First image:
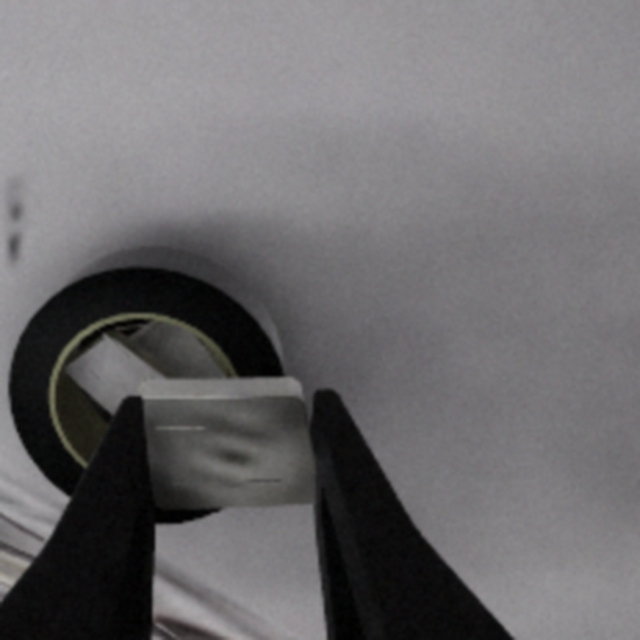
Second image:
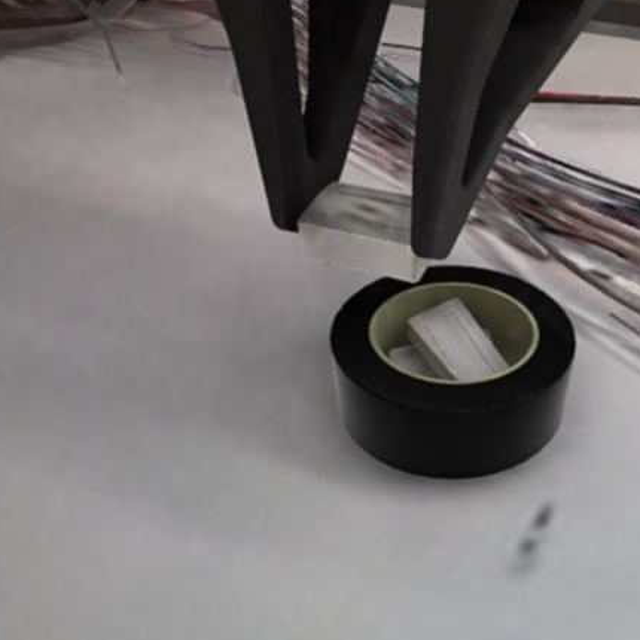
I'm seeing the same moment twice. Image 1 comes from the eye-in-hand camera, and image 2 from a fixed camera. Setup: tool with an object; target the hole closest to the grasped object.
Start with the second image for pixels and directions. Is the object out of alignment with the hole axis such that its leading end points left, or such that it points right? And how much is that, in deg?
1° right
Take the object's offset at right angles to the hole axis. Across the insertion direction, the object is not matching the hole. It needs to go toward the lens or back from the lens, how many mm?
Toward the lens, 3.2 mm.
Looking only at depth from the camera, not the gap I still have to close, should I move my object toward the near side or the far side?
Toward the near side.
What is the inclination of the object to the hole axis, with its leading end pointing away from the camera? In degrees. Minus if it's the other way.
0
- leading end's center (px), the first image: (231, 431)
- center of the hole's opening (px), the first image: (144, 407)
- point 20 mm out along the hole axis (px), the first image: (130, 455)
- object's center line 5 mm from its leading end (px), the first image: (231, 444)
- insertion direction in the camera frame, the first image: [-0.01, -0.23, 0.97]
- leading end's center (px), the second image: (372, 247)
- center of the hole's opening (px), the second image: (455, 327)
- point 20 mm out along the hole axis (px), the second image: (456, 252)
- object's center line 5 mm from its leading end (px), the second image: (370, 226)
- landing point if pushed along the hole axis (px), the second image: (378, 320)
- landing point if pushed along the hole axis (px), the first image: (232, 387)
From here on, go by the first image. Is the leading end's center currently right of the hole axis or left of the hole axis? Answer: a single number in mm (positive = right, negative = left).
16.4
